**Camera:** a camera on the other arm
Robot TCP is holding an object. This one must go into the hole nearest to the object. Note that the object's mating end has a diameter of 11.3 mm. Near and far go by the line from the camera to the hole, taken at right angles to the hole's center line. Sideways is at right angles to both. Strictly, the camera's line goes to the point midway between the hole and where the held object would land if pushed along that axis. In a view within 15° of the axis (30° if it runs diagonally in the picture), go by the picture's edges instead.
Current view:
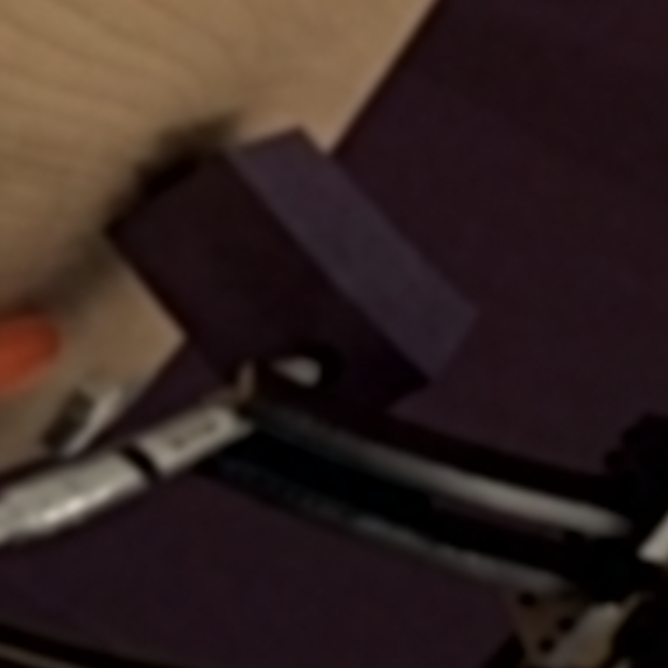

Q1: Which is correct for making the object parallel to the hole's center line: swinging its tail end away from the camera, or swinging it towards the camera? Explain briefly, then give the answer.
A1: If it were straight, the object would be seen about 29° from end-on
It's seen about 25° from end-on
Its tail end leans 29 - 25 = 4° towards the camera, so its leading end points away from the camera
Answer: Away

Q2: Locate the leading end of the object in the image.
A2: [313, 365]

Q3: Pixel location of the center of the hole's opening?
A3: [317, 364]

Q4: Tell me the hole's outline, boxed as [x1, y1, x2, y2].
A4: [293, 344, 341, 384]

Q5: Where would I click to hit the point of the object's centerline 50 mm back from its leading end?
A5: [235, 411]

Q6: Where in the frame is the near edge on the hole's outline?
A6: [331, 350]

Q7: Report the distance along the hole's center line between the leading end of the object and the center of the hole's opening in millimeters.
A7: 1.9 mm

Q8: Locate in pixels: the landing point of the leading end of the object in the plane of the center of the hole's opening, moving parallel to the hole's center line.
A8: [315, 363]

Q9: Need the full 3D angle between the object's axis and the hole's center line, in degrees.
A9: 6°
